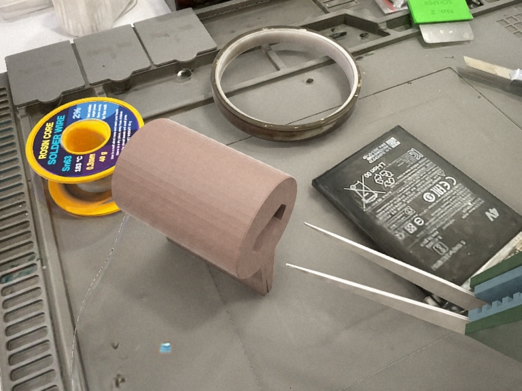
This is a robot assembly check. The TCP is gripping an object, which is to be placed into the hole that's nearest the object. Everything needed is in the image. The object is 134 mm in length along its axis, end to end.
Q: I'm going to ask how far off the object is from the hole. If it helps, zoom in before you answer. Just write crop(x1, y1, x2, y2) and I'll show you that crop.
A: crop(190, 100, 480, 390)
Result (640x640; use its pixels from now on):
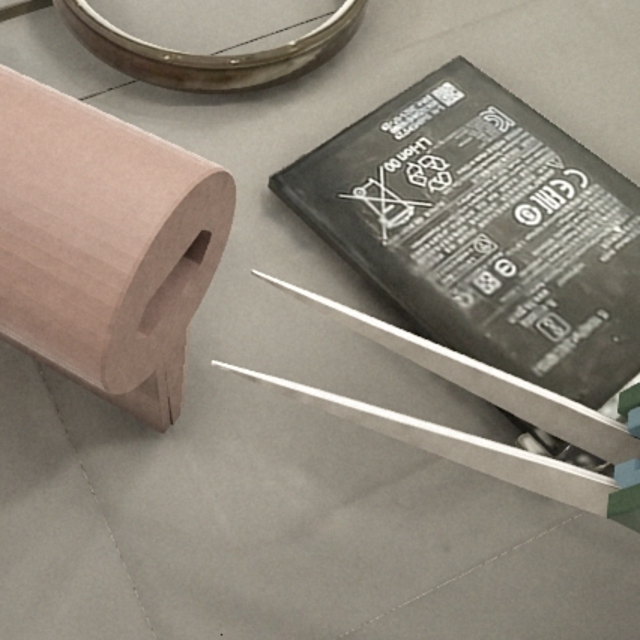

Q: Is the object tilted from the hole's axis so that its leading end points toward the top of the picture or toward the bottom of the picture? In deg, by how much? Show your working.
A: Leading end at (232, 315)
50 mm back along its center line: (550, 445)
If it were straight, that would be at (550, 479)
The difference has a component of 31.3 px toward the top of the picture
At about 7.04 px/mm, that's 31.3 / 7.04 = 4.4 mm
Its back end leans asin(4.4 / 50) = 5° that way, so its leading end points toward the bottom of the picture
=> down, 5 degrees

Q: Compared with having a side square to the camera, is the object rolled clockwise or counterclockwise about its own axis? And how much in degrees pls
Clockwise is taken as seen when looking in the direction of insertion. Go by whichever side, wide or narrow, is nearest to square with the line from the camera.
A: clockwise, 36 degrees

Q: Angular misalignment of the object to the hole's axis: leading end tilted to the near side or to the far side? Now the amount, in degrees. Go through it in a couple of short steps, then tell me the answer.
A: If it were straight, the object would be seen about 77° from end-on
It's seen about 88° from end-on
Its back end leans 88 - 77 = 11° to the far side, so its leading end points to the near side
=> near side, 11 degrees
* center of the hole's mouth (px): (174, 283)
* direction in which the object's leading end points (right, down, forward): [-0.92, -0.37, 0.15]
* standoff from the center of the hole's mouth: 10.4 mm
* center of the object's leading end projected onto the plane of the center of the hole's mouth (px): (174, 285)
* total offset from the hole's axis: 0.5 mm
